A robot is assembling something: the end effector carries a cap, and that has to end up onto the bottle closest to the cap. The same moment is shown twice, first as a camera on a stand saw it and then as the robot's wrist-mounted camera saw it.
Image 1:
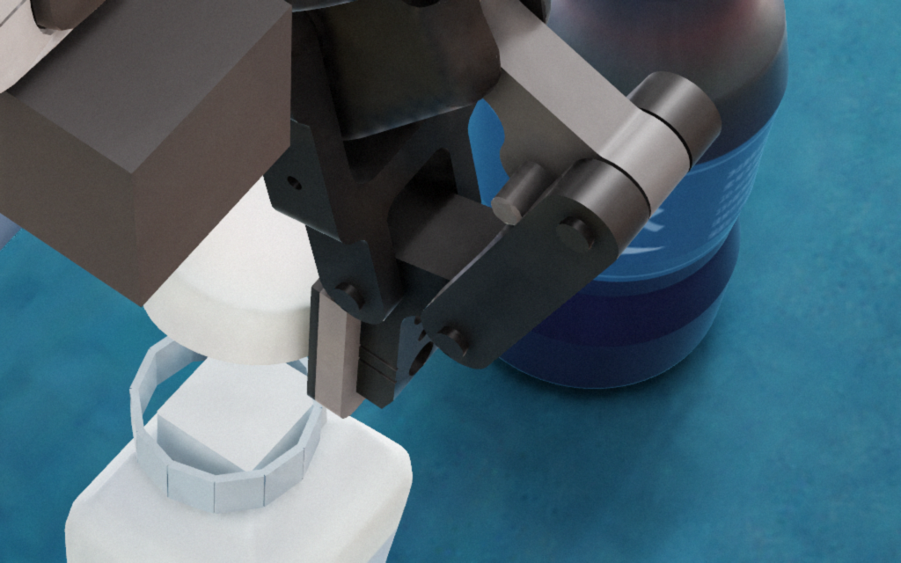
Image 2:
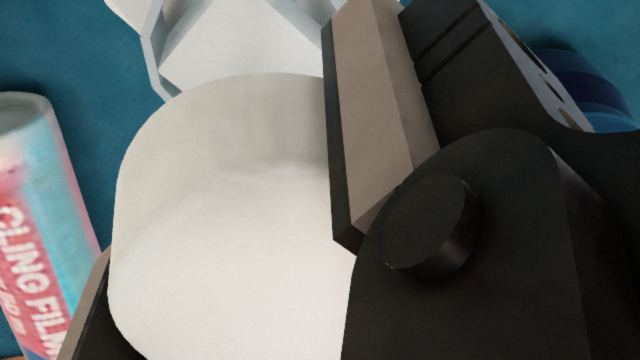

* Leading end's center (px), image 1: [250, 280]
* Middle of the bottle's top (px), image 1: [227, 398]
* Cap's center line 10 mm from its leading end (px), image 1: [258, 240]
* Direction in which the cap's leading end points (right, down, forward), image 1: [-0.18, 0.63, 0.76]
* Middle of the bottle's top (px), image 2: [251, 57]
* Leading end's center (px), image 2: [275, 201]
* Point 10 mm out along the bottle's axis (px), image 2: [247, 89]
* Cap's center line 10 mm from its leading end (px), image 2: [284, 269]
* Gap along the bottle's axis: 30.0 mm
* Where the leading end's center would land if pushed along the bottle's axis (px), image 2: [279, 79]
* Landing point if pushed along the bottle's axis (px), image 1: [248, 375]

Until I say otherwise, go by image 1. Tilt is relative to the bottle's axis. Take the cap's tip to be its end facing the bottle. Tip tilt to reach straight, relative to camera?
7° away from the camera.

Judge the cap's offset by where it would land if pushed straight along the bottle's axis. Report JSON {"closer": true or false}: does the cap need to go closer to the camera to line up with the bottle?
{"closer": true}

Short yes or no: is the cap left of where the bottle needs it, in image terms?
No

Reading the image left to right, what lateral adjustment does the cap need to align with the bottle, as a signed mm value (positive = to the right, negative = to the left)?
-3.4 mm

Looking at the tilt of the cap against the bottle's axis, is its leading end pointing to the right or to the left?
Left

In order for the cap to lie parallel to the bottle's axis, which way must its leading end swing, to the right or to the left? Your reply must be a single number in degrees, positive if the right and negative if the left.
6

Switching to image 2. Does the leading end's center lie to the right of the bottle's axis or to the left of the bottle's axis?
Right
